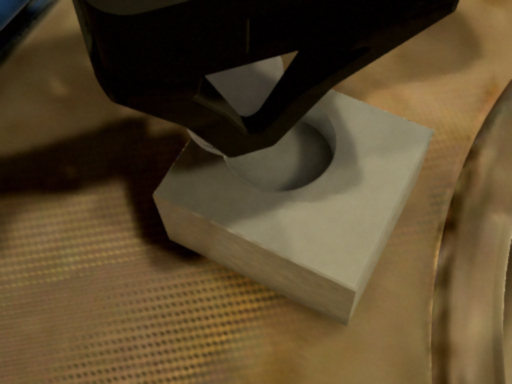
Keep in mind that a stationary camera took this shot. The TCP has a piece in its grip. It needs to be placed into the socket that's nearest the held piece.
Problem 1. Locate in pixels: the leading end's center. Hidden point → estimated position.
(234, 110)
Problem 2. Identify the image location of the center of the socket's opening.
(278, 140)
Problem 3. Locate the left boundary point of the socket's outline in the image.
(221, 145)
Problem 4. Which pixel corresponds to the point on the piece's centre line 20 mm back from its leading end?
(226, 72)
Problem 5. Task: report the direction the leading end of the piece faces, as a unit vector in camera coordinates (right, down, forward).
[0.09, 0.40, 0.91]
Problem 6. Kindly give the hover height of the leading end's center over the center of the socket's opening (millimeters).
10.6 mm
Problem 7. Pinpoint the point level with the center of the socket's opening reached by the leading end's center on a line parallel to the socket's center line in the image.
(237, 130)
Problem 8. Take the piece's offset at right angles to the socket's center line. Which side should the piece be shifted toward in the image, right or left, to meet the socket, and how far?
Right, 12.5 mm
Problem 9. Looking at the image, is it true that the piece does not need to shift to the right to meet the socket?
No
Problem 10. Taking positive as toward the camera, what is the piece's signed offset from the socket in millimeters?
-5.1 mm
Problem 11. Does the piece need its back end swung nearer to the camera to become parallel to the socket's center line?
No
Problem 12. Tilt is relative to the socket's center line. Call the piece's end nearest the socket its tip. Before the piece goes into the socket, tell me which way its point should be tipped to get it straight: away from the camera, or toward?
Toward
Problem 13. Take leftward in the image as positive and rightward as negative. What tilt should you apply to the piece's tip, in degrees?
3°
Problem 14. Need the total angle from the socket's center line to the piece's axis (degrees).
5°
